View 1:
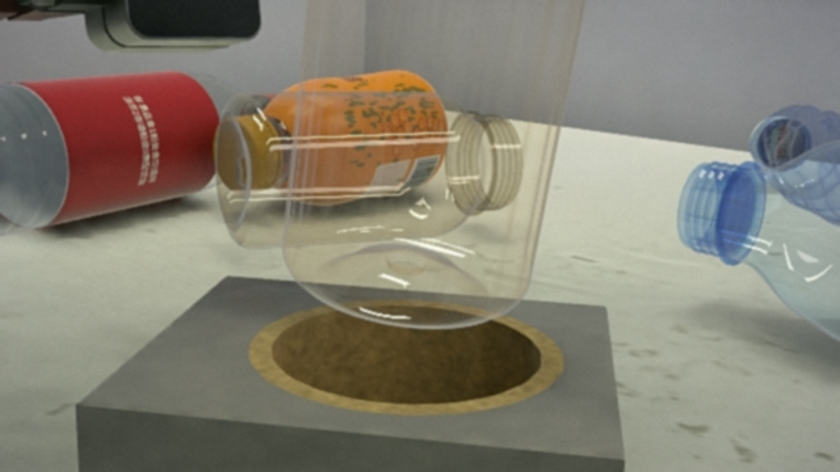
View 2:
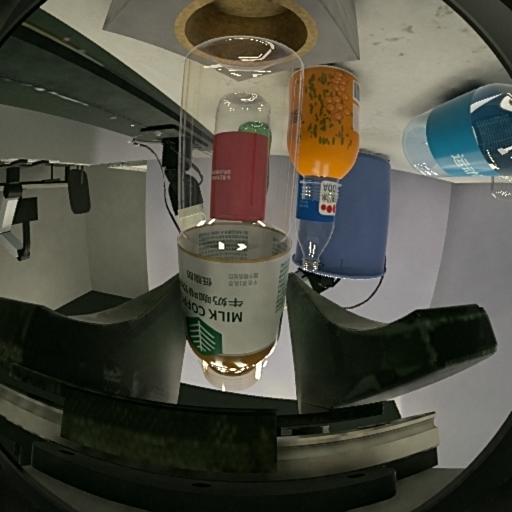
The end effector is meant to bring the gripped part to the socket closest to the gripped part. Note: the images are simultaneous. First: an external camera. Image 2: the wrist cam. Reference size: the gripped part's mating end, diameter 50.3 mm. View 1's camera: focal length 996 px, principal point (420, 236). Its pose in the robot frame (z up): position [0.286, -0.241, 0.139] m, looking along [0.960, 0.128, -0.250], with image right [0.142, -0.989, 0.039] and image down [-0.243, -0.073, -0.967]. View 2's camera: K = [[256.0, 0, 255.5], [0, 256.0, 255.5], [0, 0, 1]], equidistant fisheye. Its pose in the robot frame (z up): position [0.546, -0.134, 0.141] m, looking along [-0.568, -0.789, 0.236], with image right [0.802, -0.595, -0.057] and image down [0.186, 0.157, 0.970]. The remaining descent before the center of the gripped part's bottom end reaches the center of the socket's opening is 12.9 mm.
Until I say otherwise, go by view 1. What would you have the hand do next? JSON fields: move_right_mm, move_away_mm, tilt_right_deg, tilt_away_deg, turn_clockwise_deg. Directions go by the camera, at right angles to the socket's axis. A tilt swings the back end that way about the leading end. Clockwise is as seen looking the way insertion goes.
{"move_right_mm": 1.2, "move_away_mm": -2.0, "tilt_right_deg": -6, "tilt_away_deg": 6, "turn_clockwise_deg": 0}
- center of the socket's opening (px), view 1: (406, 348)
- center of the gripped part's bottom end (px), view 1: (403, 285)
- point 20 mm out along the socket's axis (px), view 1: (410, 254)
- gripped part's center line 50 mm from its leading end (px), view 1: (439, 42)
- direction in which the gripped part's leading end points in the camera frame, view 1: [-0.14, 0.93, 0.35]
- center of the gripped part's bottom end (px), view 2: (244, 54)
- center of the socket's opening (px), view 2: (245, 34)
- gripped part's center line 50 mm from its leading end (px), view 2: (237, 163)
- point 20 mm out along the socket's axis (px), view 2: (242, 69)
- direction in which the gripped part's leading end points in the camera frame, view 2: [0.06, -0.92, -0.38]
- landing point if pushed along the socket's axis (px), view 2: (246, 32)
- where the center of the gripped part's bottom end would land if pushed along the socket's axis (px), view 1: (401, 344)

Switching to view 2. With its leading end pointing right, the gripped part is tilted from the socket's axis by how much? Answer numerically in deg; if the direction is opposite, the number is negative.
0

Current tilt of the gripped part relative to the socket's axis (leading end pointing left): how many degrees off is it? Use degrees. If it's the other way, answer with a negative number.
0
